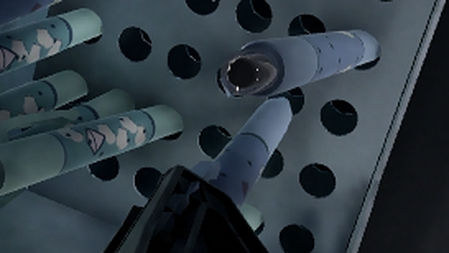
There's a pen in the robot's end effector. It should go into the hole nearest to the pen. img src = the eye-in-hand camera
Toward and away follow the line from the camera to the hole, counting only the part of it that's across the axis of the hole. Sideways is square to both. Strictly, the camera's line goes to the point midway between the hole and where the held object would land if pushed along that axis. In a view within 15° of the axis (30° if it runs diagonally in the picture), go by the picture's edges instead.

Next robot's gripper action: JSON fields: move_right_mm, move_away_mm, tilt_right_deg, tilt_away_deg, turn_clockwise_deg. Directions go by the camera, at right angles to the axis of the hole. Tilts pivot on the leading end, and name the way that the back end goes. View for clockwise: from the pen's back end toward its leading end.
{"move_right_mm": -0.2, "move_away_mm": 0.4, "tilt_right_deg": 1, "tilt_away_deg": 3, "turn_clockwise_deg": 0}
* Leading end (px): x=284, y=101
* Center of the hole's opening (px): x=285, y=98
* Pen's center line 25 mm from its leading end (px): x=268, y=124
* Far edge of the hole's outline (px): x=276, y=113
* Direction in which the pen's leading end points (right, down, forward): [0.27, -0.17, 0.95]
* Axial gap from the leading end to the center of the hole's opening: 3.1 mm
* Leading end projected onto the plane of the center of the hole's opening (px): x=286, y=98
